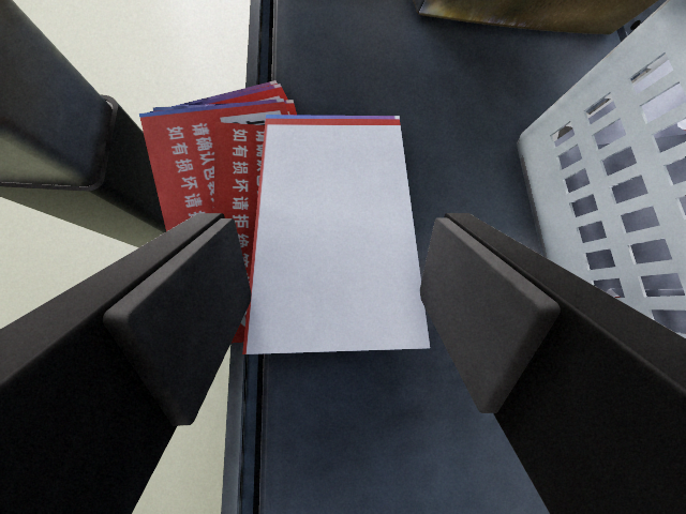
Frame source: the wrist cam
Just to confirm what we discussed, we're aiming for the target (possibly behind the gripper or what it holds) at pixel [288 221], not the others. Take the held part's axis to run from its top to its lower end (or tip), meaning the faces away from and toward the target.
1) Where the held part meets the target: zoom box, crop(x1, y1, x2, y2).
crop(110, 10, 530, 430)
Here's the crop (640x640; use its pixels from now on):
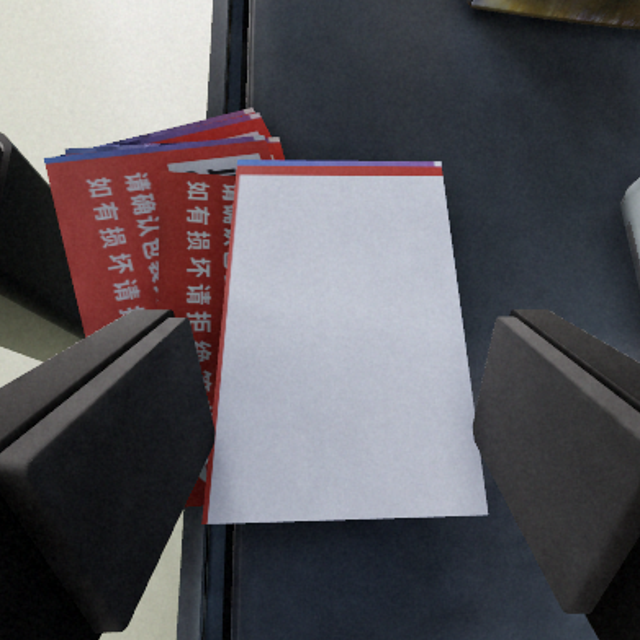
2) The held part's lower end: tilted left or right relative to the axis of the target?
right
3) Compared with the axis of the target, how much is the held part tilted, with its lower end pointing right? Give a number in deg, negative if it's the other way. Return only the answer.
10
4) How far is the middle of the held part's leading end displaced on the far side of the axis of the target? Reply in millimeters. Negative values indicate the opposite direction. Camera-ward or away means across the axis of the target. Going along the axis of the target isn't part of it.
2
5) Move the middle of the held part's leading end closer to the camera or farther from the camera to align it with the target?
closer
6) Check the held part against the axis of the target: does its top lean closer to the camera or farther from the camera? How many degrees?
5° farther
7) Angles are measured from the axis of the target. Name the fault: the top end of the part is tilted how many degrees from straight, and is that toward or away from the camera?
5 degrees away from the camera
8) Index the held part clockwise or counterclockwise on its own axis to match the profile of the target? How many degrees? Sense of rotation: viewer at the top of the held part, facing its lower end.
4° counterclockwise
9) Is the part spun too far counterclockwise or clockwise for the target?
Clockwise
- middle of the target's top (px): (272, 322)
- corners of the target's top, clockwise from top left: (158, 168), (360, 183), (392, 484), (151, 513)
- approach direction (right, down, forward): [-0.20, 0.20, 0.96]
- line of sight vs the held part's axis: 29°
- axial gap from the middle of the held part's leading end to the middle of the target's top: 12 mm
